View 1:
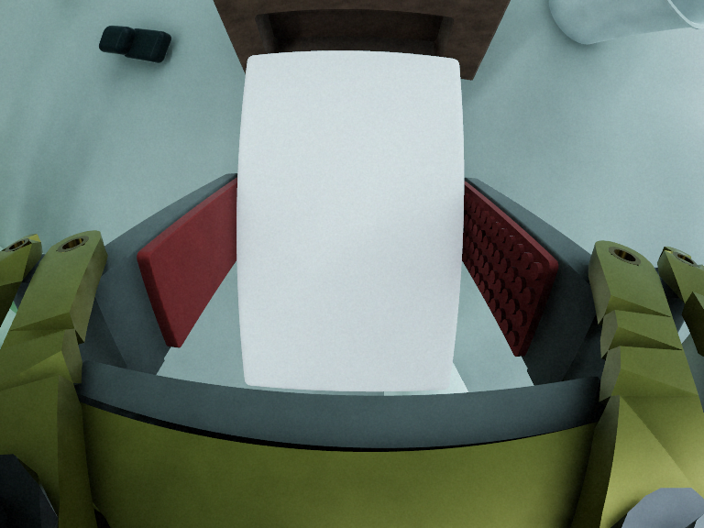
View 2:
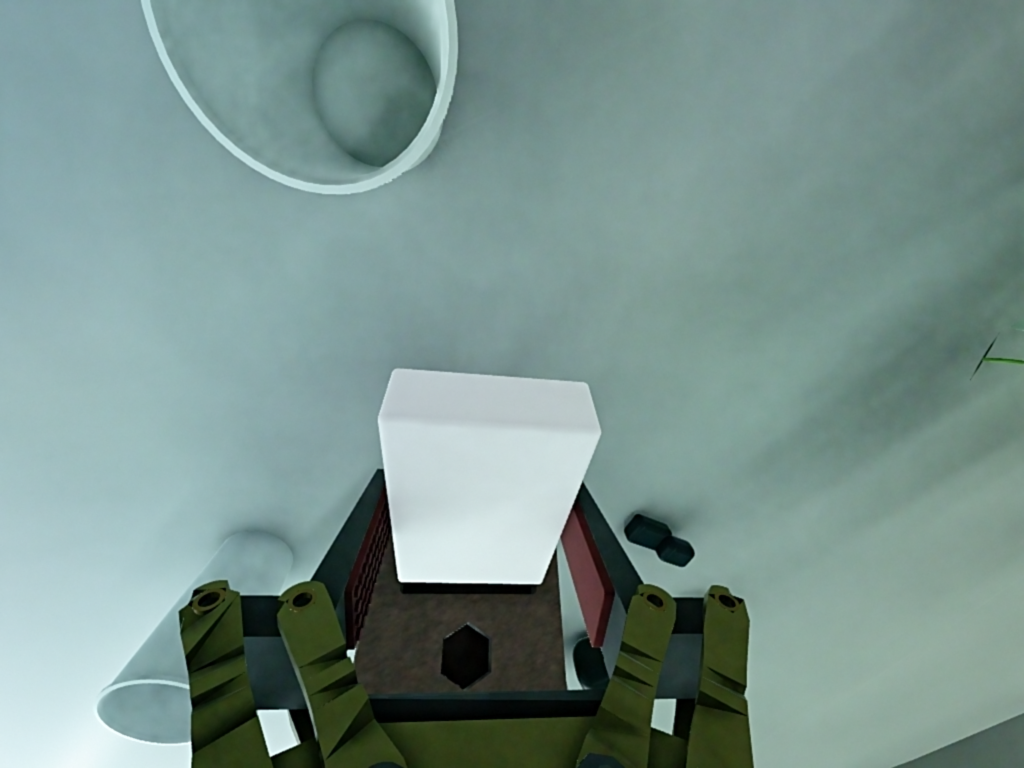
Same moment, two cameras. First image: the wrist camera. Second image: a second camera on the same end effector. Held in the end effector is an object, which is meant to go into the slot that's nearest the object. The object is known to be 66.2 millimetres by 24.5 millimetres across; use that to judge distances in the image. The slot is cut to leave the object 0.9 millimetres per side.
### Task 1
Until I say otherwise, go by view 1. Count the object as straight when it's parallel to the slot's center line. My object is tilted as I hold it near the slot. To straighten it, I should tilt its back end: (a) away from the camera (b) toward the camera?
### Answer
b
